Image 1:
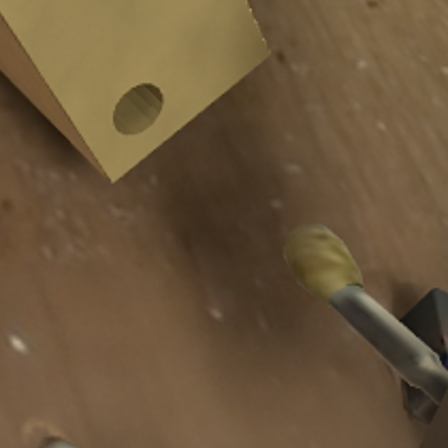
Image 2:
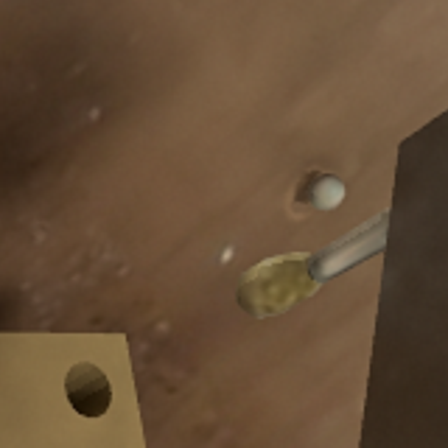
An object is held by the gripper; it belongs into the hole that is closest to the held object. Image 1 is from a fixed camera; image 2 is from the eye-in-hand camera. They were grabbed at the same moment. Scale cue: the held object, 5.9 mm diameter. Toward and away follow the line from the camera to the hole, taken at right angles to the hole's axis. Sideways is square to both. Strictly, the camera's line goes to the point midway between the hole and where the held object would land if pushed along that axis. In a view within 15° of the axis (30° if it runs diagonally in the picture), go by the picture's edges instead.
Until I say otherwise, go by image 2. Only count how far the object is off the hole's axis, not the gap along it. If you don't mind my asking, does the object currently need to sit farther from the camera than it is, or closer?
farther
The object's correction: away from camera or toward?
Away from the camera.
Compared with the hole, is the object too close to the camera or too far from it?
Too close
